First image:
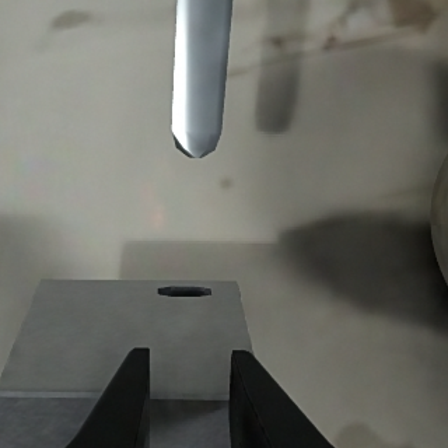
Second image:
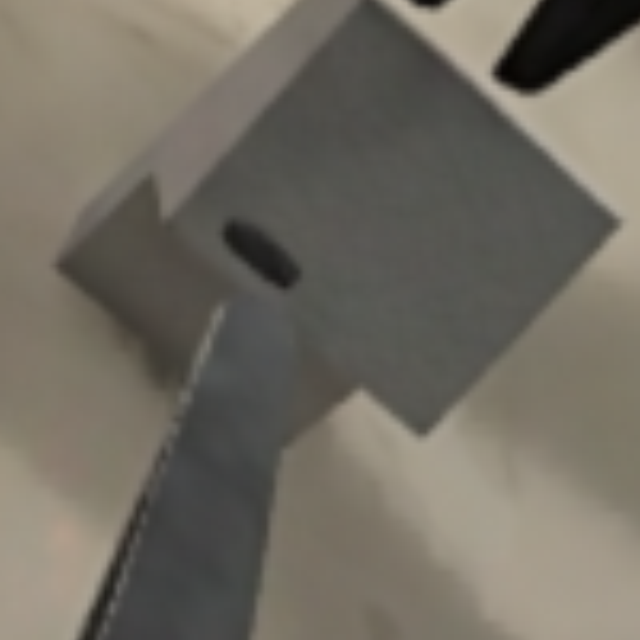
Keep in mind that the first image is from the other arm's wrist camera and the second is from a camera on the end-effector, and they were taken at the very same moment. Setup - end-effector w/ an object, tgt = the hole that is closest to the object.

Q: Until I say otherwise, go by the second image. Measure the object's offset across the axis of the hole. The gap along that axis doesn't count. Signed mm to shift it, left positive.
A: -2.5 mm
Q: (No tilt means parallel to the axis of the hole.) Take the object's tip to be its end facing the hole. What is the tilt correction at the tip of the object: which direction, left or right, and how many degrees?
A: Left, 11°
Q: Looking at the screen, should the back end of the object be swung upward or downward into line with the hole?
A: upward
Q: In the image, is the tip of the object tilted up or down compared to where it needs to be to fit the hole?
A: up
